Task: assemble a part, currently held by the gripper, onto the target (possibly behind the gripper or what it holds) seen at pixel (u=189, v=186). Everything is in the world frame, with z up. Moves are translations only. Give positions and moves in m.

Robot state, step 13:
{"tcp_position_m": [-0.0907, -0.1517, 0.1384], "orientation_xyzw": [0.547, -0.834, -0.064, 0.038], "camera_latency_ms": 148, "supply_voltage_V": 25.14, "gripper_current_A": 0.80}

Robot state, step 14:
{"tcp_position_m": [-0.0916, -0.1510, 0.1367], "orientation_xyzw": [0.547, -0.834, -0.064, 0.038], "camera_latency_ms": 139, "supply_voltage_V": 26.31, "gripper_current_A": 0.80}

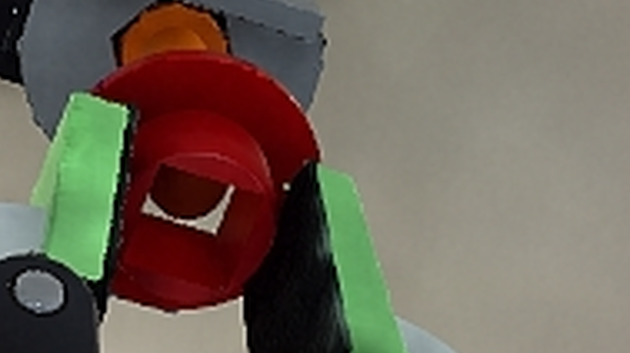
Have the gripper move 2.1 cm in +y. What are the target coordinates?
[-0.0916, -0.1300, 0.1367]
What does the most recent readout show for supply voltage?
26.31 V
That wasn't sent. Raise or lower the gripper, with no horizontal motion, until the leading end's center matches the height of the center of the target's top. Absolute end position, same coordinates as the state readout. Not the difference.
[-0.0916, -0.1510, 0.1363]
